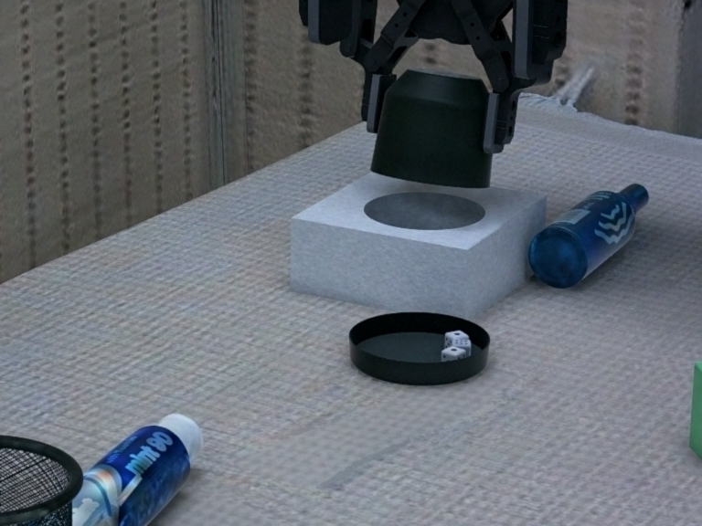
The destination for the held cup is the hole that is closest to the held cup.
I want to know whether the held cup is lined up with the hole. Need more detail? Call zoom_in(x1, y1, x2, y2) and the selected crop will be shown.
zoom_in(270, 0, 570, 300)
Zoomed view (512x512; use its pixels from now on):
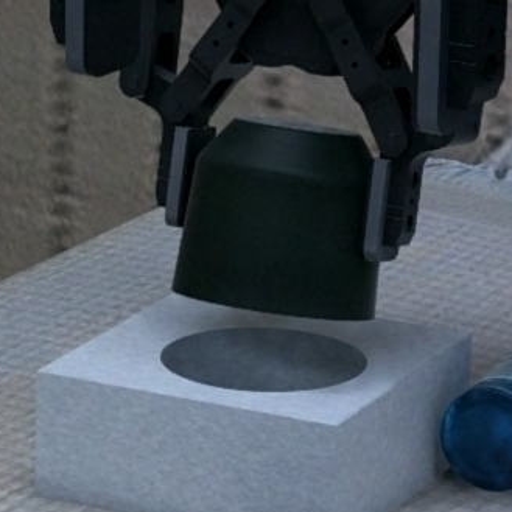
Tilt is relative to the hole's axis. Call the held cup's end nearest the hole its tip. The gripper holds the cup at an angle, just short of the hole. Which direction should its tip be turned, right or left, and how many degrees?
Right, 6 degrees
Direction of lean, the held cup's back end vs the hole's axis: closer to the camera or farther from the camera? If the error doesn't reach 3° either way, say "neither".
farther
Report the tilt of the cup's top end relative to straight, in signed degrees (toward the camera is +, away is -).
-11°
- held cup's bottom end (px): (272, 303)
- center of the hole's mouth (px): (263, 359)
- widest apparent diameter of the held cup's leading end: 206 px
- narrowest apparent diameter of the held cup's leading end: 21 px
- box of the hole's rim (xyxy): [160, 327, 366, 392]
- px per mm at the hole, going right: 2.7
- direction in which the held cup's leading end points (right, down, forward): [-0.14, 0.98, 0.14]
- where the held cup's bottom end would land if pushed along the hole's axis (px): (270, 364)
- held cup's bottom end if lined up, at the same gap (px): (265, 298)
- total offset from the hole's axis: 0.006 m
